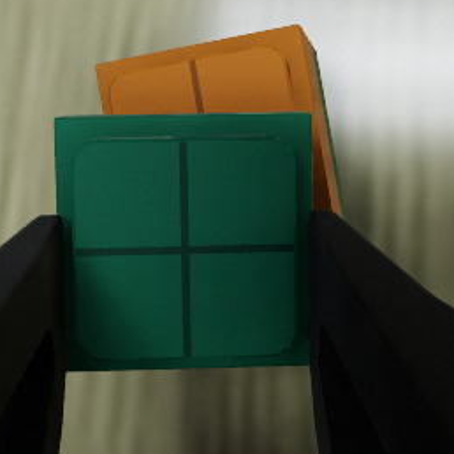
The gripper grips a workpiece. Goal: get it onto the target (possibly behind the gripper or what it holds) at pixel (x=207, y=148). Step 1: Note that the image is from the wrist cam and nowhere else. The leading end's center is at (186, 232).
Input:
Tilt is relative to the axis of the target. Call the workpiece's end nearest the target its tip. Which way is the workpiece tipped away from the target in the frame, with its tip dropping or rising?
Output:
rising
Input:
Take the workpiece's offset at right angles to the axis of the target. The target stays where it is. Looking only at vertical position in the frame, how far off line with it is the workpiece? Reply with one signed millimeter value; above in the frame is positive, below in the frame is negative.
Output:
-12 mm
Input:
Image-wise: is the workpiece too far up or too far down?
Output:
Too far down
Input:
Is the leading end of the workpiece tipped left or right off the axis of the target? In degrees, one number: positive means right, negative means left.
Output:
-12
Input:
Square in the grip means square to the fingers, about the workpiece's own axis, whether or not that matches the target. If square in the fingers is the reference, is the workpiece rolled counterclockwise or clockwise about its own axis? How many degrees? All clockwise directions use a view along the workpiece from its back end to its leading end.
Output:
0 deg
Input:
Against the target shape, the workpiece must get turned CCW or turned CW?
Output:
CCW
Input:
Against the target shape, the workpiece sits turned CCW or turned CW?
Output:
CW
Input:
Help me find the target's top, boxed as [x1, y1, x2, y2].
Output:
[102, 38, 315, 255]
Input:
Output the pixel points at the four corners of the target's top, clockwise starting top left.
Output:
(102, 74), (282, 38), (315, 225), (132, 255)
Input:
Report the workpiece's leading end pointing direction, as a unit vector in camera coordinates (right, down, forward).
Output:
[-0.04, -0.07, 1.00]
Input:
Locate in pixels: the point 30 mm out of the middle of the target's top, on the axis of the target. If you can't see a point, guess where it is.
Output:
(155, 138)
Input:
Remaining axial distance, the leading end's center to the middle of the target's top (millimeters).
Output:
Can't tell exactly from nearly end-on: about 0 to 14 mm. A side view would settle it.
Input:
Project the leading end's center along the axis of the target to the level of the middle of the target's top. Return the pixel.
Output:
(203, 229)
